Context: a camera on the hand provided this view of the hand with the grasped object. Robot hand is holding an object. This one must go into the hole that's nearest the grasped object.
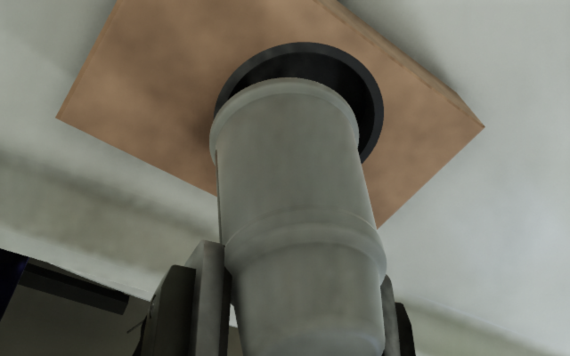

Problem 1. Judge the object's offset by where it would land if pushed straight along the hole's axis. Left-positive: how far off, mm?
5.6 mm

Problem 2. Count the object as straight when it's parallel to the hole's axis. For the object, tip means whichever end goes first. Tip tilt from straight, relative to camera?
8° toward the camera.

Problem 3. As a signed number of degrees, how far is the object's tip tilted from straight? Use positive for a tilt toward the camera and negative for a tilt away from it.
+8°

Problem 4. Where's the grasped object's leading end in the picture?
(284, 139)

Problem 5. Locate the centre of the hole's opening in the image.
(299, 124)

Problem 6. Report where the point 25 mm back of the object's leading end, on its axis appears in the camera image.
(292, 198)

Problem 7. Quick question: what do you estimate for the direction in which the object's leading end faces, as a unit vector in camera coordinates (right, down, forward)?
[-0.09, -0.69, 0.72]

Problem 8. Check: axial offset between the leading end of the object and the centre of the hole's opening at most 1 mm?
no

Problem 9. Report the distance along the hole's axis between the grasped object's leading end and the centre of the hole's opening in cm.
0.78 cm

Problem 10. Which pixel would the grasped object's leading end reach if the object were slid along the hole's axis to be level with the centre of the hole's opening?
(281, 126)

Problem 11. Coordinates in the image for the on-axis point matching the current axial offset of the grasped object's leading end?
(302, 137)

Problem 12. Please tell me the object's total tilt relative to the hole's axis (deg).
8°
